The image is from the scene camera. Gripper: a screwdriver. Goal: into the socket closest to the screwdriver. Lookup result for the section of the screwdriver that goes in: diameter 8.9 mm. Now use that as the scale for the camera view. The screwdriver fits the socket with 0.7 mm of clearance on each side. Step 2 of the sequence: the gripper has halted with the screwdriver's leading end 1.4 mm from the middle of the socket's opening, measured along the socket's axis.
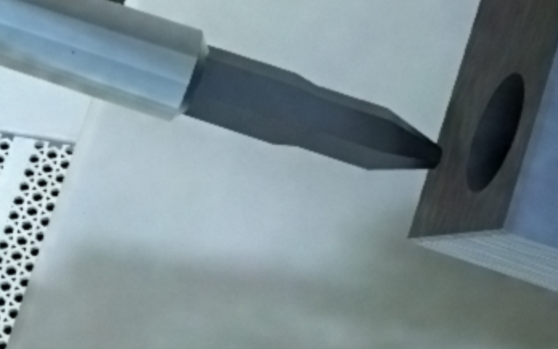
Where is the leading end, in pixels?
(437, 158)
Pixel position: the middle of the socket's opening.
(494, 132)
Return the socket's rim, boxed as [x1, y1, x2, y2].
[466, 72, 524, 192]
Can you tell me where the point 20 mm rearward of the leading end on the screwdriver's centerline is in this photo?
(204, 82)
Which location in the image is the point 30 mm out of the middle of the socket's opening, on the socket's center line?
(125, 17)
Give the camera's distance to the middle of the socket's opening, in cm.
14.7 cm
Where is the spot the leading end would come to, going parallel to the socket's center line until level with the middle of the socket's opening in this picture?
(454, 163)
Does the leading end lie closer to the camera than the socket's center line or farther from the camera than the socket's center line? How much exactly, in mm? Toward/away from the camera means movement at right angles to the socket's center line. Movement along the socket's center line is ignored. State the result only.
7.7 mm farther
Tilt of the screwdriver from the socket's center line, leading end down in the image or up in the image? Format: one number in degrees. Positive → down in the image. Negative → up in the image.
0
